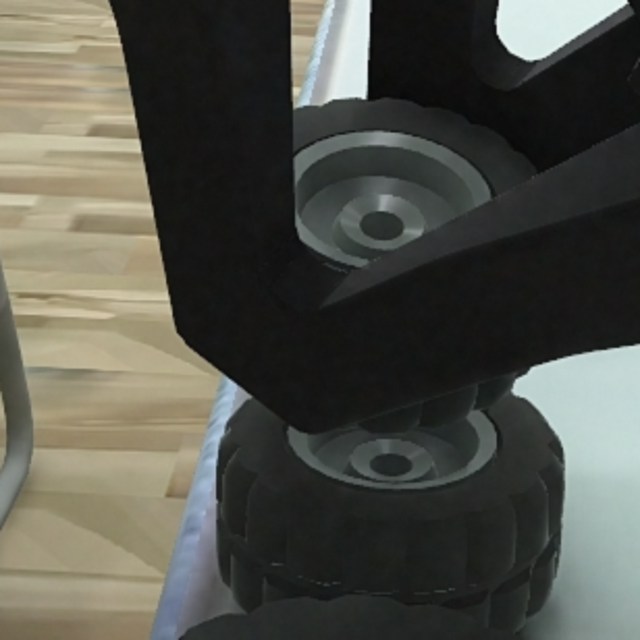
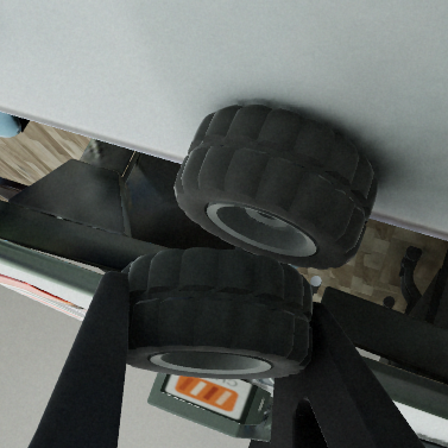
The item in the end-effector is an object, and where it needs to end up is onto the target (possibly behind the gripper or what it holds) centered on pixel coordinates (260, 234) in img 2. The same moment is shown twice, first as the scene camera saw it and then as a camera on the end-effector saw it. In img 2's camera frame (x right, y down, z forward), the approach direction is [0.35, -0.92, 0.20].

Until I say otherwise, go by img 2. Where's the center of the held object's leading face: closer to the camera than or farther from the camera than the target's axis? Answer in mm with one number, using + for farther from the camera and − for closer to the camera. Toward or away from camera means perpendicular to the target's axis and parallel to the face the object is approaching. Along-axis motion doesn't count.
3.4

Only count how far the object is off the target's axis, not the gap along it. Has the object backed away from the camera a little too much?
Yes

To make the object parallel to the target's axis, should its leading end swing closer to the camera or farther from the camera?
closer

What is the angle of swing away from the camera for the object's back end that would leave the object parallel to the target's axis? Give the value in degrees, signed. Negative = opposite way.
8

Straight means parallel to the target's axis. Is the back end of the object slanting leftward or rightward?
It slants rightward.

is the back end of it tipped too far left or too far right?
right
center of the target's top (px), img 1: (392, 429)
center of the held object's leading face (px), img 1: (372, 316)
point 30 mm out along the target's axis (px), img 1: (406, 101)
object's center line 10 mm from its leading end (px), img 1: (381, 230)
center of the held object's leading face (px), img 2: (216, 279)
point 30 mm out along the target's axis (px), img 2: (189, 419)
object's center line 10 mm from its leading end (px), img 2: (212, 340)
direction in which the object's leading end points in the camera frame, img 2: [0.05, -0.95, 0.31]
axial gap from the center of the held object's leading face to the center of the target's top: 8.5 mm
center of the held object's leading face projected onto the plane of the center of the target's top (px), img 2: (235, 230)
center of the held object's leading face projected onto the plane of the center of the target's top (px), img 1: (368, 402)
